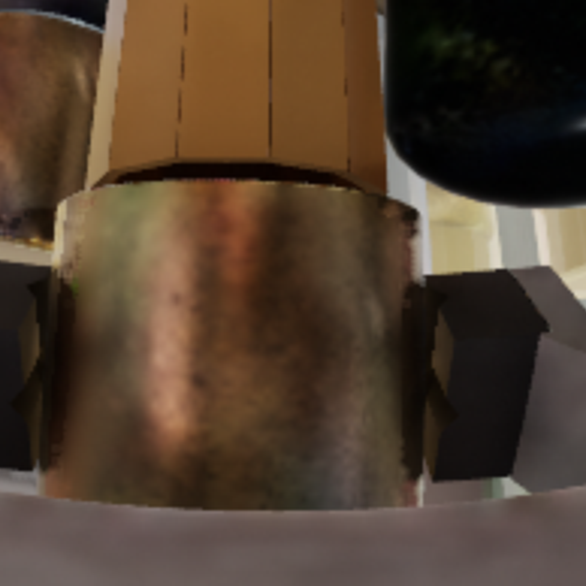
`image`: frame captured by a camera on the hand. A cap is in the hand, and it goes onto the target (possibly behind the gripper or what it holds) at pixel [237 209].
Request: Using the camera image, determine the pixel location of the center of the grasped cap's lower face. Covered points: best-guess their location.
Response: [239, 223]
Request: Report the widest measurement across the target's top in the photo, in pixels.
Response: 300
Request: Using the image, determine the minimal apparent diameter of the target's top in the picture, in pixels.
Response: 89
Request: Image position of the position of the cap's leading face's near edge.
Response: [240, 178]
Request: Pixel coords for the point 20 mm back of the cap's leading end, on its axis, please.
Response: [234, 401]
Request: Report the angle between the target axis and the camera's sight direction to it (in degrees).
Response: 72.9
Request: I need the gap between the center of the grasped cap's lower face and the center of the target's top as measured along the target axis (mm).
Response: 2.1
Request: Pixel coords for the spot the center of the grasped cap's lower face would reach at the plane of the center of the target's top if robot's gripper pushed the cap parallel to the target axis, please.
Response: [240, 205]
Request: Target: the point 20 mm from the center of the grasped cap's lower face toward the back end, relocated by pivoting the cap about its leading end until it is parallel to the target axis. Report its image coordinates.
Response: [235, 401]
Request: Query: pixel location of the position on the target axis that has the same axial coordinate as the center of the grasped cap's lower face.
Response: [237, 227]
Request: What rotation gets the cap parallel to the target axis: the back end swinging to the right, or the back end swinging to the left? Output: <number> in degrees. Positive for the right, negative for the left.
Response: 0.4
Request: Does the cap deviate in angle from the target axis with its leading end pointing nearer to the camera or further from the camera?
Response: Nearer
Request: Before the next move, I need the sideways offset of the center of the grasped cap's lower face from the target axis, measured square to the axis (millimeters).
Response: 1.5
